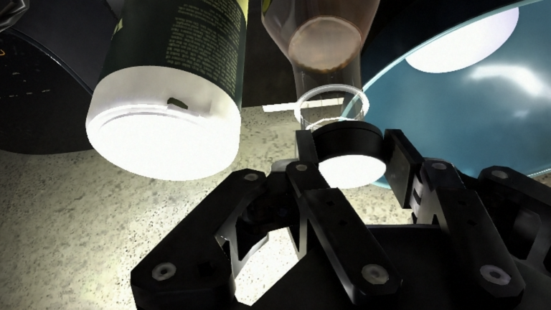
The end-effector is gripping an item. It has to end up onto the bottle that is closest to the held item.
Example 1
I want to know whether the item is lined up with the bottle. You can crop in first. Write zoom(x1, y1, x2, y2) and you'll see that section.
zoom(260, 80, 410, 230)
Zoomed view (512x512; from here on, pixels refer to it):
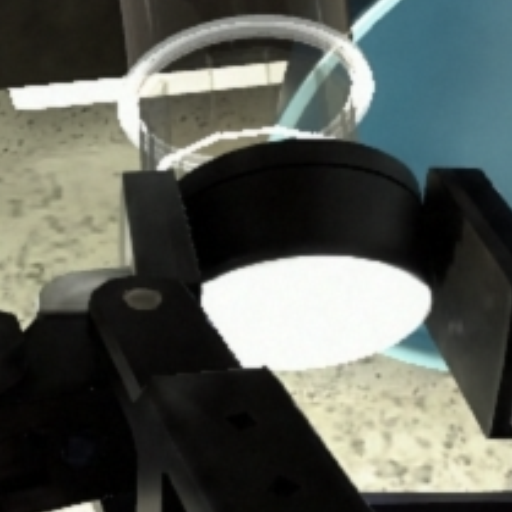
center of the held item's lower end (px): (285, 211)
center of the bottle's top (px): (252, 191)
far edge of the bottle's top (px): (259, 245)
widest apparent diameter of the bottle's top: 223 px
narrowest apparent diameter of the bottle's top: 117 px
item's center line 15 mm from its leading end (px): (297, 299)
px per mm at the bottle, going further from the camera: 3.6
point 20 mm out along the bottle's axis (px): (264, 310)
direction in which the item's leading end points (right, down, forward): [-0.01, -0.86, 0.51]
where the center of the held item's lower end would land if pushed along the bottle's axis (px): (283, 194)

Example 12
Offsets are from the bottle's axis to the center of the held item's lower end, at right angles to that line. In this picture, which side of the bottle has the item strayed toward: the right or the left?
It has strayed toward the right.

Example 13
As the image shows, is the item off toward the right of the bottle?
Yes

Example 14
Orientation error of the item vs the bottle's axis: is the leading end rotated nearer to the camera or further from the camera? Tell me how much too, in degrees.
further, 1 deg

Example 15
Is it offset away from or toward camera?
Away
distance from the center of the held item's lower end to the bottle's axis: 0.005 m
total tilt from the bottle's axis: 1 deg
